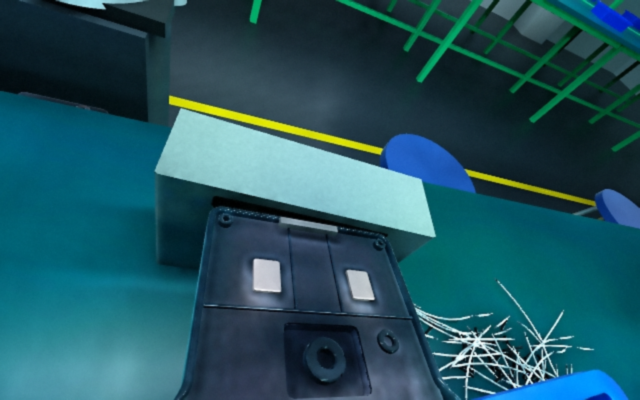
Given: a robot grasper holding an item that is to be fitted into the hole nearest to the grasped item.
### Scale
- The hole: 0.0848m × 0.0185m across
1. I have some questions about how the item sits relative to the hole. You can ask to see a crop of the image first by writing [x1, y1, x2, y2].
[180, 70, 510, 400]
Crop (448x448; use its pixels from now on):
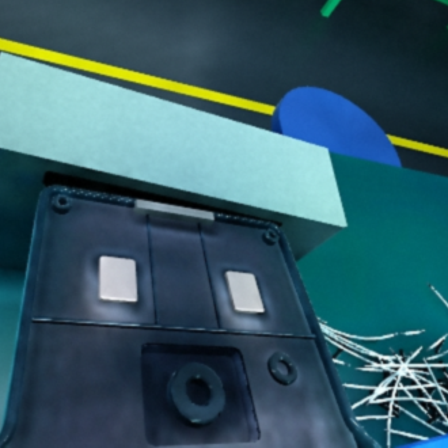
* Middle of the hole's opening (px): [166, 211]
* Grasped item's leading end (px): [166, 220]
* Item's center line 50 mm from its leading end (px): [185, 367]
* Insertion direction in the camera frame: [0.00, -0.80, 0.59]
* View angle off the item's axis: 49.5 degrees
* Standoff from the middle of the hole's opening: 4.3 mm
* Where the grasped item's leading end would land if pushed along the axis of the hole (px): [166, 209]
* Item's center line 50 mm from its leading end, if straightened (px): [160, 379]

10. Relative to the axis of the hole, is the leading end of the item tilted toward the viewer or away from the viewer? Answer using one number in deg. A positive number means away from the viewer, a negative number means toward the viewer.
+10.3

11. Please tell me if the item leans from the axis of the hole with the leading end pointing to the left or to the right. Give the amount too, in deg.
Left, 7.4 degrees

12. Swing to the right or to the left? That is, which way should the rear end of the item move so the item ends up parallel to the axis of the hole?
Left
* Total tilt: 12.7 degrees
